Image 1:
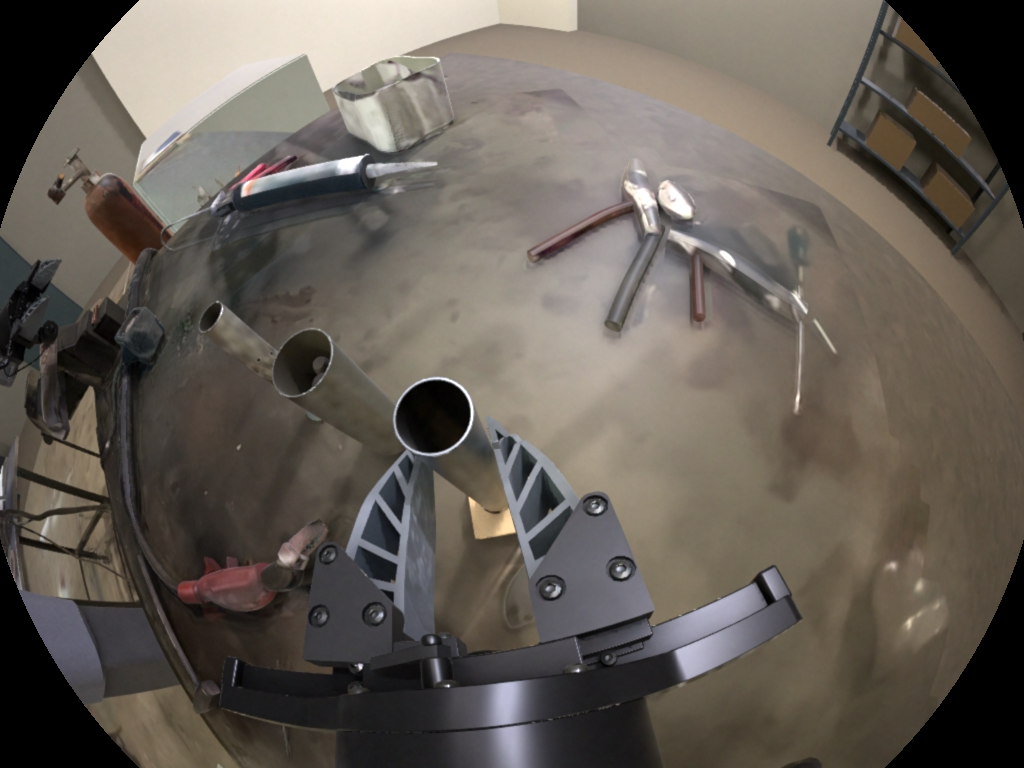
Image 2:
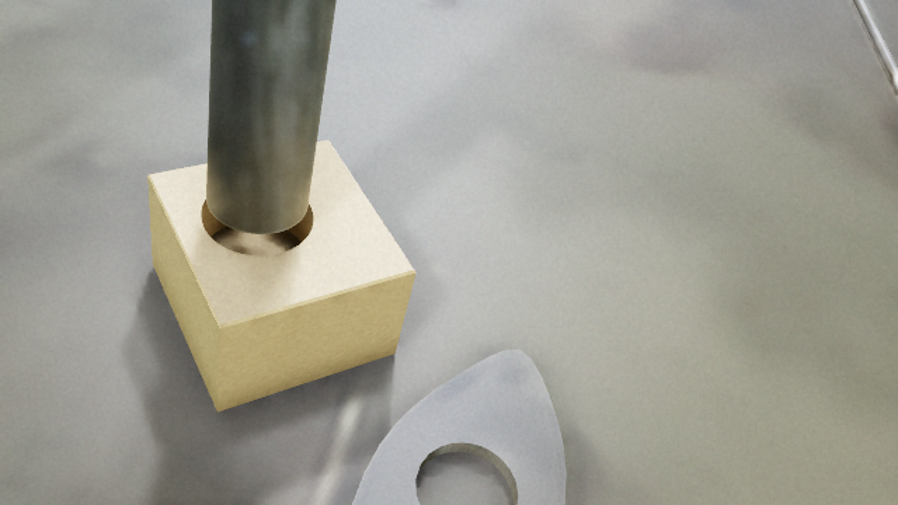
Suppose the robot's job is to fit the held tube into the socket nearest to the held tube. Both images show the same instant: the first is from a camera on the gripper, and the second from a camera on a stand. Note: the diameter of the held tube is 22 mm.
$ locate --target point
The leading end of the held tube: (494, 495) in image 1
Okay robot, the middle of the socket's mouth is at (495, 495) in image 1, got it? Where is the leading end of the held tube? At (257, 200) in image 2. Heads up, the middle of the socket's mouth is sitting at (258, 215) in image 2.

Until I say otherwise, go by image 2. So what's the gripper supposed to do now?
It's lined up and straight, so guide it straight in.
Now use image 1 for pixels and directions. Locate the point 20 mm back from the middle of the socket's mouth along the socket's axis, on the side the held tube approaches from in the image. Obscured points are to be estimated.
(491, 492)
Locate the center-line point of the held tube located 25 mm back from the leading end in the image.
(490, 489)
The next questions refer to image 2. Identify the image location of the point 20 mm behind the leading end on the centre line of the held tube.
(263, 128)
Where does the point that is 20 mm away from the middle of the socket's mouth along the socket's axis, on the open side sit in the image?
(262, 147)
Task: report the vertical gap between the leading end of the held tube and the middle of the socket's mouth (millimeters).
4.6 mm
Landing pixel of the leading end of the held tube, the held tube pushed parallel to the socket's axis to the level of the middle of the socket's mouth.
(256, 215)
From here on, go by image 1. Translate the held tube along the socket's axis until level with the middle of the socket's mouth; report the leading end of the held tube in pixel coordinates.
(495, 495)
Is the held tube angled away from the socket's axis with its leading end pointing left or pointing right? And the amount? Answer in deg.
left, 1 degree
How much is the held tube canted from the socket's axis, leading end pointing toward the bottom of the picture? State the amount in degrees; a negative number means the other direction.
1
